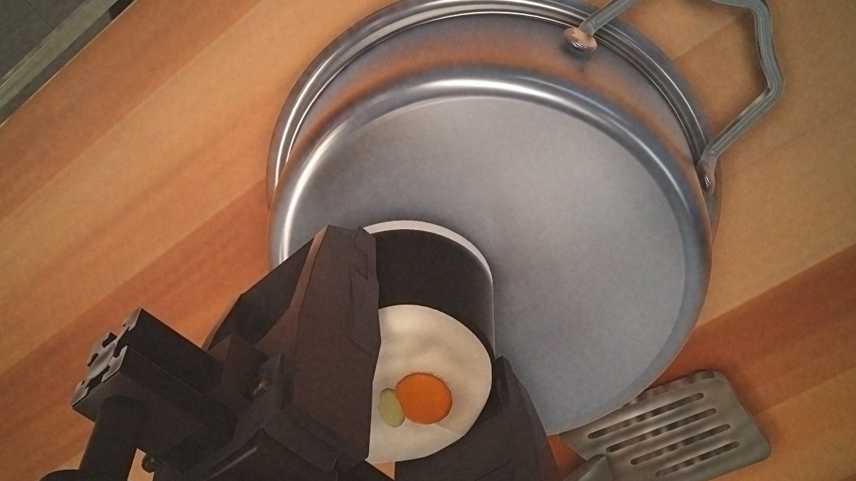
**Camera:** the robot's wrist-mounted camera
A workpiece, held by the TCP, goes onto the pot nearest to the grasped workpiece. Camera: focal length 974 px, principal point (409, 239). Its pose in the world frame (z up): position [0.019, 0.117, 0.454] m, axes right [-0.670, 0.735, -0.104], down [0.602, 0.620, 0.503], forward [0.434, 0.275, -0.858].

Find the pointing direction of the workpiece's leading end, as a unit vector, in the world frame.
[-0.09, -0.16, -0.98]
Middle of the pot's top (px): (482, 282)

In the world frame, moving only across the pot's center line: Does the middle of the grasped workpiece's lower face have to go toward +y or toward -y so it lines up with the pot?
+y

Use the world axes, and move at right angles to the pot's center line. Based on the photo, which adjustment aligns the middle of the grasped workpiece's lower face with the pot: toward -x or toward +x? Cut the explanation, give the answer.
-x

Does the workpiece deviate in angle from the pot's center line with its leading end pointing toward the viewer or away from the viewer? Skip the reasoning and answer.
Toward

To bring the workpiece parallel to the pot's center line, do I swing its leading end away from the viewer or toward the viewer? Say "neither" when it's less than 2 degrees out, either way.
Away
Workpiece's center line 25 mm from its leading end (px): (389, 399)
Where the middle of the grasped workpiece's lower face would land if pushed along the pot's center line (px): (402, 270)
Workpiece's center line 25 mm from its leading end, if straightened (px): (379, 379)

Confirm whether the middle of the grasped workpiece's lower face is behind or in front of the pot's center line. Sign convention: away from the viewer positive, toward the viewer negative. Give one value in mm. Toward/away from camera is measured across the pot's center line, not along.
-0.2
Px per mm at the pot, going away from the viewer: 4.4
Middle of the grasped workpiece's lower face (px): (397, 294)

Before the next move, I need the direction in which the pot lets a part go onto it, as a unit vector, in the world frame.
[0.00, 0.00, -1.00]

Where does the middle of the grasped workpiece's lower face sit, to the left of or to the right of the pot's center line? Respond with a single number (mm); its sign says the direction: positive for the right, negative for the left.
-15.6

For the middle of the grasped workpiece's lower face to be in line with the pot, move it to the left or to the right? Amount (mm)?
Right, 15.6 mm
